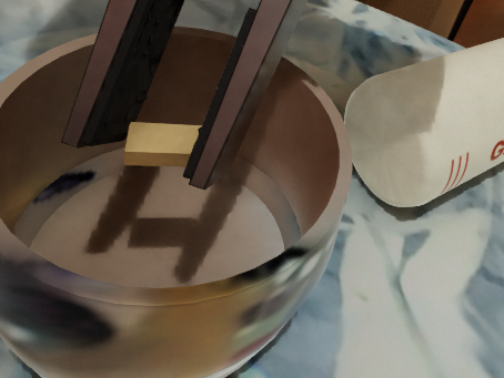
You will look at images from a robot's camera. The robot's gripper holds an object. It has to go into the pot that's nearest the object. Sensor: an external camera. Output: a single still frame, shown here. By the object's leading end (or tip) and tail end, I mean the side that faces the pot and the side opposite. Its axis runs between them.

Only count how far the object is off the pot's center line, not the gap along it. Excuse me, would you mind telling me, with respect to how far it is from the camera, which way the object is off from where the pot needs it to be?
Too near the camera
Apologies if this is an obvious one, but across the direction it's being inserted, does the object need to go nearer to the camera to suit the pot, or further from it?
further
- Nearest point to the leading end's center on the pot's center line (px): (183, 134)
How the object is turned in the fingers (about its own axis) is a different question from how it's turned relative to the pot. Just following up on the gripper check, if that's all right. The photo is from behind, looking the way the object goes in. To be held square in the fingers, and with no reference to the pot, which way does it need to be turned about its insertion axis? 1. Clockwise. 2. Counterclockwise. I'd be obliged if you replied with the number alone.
1
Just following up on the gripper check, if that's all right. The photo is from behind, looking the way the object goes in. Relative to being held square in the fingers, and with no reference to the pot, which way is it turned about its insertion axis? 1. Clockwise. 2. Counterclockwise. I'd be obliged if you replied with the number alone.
2
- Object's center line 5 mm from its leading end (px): (168, 139)
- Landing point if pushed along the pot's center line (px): (166, 153)
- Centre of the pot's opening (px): (183, 136)
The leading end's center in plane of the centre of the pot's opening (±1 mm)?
Yes
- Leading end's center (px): (167, 151)
